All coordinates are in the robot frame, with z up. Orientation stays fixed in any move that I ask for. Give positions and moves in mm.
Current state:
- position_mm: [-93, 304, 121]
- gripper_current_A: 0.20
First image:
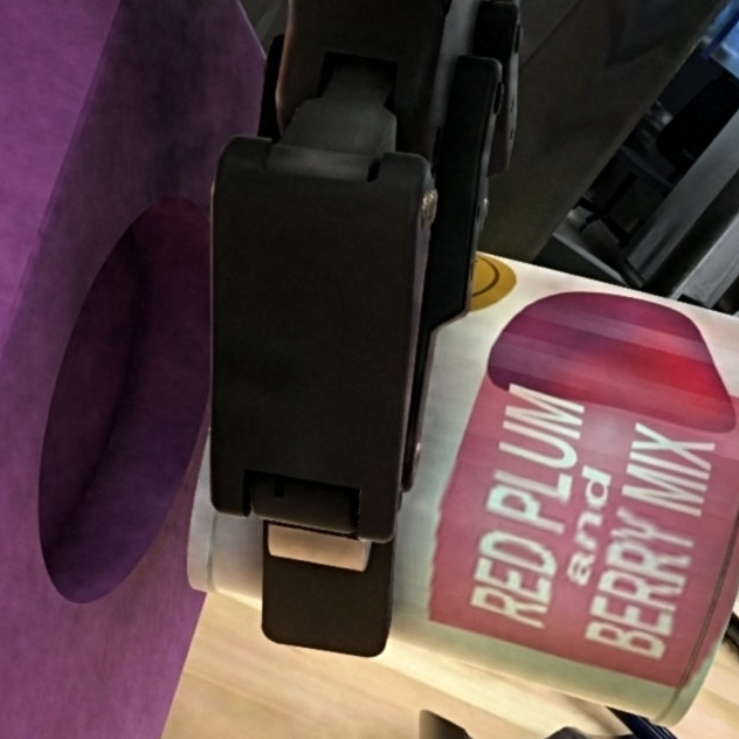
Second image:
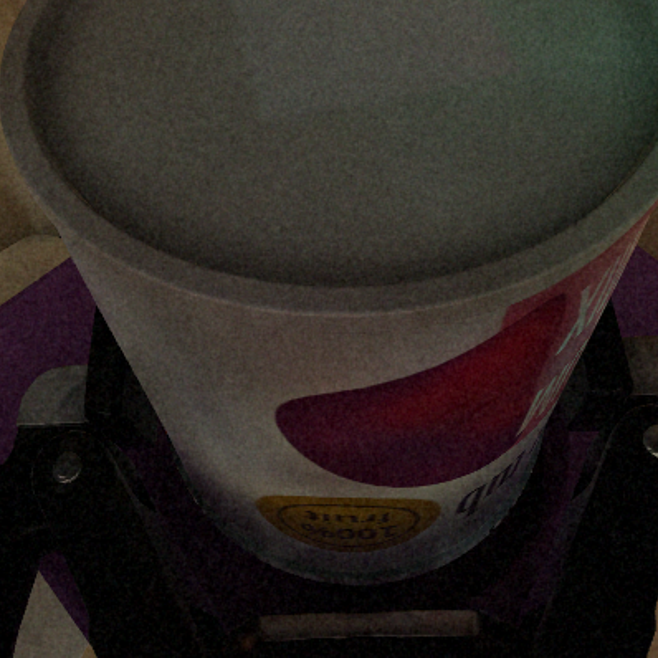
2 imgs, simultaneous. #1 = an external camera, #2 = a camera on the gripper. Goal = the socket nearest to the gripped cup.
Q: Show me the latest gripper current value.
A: 0.20 A
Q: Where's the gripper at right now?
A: [-93, 304, 121]
